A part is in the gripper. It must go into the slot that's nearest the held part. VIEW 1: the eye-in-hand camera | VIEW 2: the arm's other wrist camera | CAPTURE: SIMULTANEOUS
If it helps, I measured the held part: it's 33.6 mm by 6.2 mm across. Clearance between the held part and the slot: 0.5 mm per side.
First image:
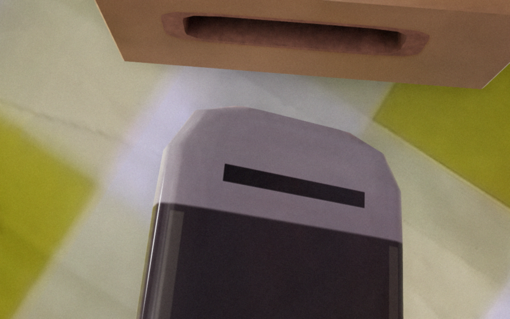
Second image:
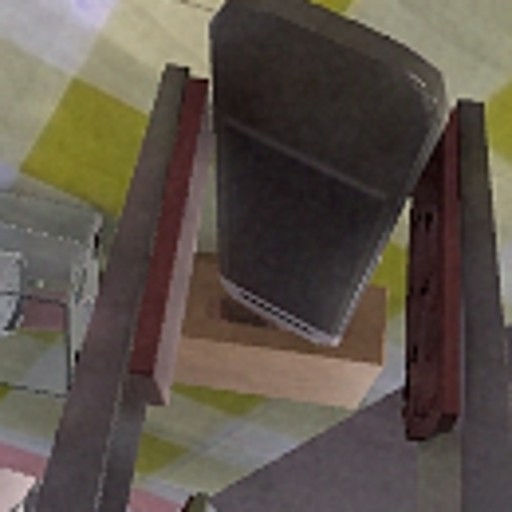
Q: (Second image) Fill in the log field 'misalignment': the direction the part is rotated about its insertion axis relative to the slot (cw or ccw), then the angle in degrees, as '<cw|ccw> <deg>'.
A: cw 21.0
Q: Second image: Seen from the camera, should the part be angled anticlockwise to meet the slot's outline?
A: Yes
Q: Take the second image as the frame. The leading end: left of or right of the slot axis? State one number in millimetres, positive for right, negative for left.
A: -0.1
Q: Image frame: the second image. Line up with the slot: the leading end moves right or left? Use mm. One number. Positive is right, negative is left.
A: 0.1
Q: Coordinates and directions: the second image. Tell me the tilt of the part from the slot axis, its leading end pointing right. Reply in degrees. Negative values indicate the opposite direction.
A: -0.6
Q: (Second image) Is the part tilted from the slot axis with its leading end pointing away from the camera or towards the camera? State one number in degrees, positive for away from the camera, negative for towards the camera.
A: 1.4
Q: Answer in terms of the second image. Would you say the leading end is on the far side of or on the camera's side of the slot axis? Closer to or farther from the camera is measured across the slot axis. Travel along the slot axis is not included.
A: camera's side
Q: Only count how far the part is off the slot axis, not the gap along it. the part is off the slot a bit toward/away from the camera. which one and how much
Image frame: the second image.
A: toward, 5.0 mm
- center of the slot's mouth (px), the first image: (293, 35)
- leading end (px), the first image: (292, 124)
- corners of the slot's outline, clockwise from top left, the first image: (181, 13), (411, 31), (397, 55), (186, 38)
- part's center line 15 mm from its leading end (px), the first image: (285, 233)
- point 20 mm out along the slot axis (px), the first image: (286, 156)
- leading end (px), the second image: (279, 314)
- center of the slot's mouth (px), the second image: (279, 316)
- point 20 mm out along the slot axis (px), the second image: (283, 291)
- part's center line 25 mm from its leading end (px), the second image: (285, 281)
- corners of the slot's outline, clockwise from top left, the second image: (220, 296), (341, 313), (339, 337), (216, 320)
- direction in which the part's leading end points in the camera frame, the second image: [-0.03, 0.47, 0.88]
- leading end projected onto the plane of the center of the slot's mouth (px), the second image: (276, 333)
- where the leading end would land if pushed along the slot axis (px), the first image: (298, 16)
